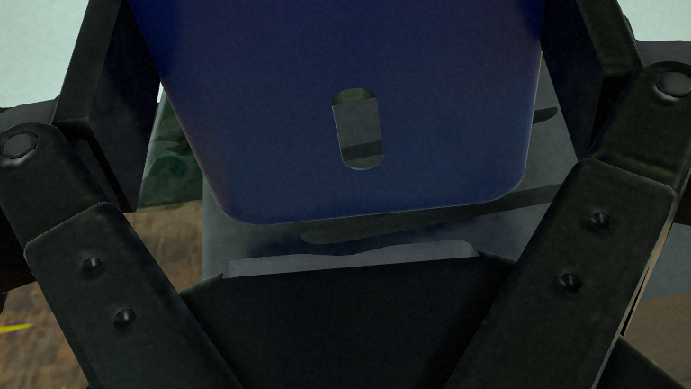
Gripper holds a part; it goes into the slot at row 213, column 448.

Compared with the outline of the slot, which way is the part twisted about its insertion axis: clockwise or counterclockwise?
It's twisted clockwise.

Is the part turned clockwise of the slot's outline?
Yes.

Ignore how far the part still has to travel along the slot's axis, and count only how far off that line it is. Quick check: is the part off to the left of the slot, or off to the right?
It's off to the left.

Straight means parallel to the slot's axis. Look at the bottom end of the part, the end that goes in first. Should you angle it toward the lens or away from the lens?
toward

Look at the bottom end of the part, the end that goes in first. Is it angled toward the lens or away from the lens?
away

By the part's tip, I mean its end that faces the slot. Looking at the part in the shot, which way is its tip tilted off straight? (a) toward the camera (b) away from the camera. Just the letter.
b
